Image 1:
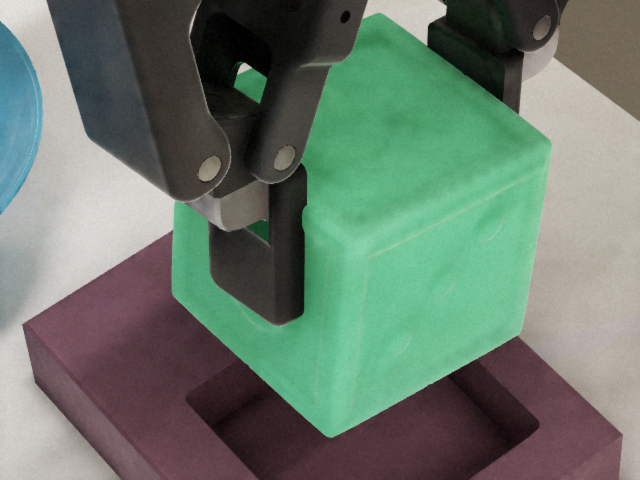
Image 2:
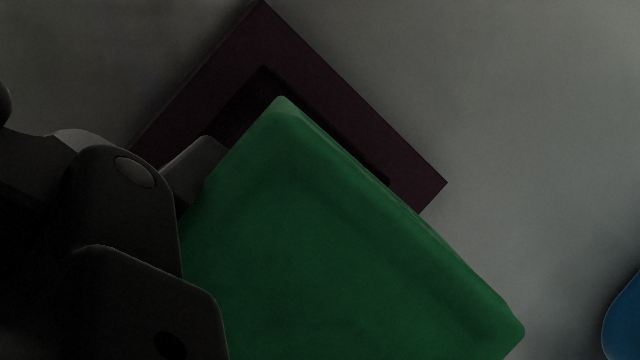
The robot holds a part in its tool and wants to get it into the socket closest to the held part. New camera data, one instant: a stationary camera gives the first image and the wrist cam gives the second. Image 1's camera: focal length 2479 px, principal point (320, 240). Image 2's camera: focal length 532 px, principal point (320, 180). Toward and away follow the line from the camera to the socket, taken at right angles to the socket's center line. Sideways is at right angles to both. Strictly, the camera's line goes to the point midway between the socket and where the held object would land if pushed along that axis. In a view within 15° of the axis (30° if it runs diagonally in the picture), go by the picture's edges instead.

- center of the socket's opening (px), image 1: (361, 410)
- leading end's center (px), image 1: (345, 315)
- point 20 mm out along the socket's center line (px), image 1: (359, 358)
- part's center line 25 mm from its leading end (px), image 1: (352, 226)
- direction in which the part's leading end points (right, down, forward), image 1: [-0.05, 0.75, 0.66]
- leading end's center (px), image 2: (290, 244)
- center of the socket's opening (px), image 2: (270, 194)
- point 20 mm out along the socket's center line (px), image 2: (281, 215)
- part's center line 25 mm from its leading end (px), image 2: (290, 284)
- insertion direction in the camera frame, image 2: [-0.24, -0.27, 0.93]
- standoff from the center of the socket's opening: 34.3 mm
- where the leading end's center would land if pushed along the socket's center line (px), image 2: (268, 202)
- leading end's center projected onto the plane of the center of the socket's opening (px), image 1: (350, 407)
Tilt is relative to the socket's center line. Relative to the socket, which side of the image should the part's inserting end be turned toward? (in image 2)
Left
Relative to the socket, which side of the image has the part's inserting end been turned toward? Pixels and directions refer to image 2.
Right
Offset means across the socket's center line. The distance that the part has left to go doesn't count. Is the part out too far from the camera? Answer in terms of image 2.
Yes
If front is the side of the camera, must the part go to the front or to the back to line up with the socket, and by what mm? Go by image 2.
To the front, 2.1 mm.
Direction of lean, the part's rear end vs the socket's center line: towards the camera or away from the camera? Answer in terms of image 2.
towards
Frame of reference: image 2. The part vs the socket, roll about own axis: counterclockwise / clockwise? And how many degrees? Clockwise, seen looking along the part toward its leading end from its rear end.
0.8° counterclockwise
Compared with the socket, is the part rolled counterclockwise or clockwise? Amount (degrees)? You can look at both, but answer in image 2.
0.8° counterclockwise
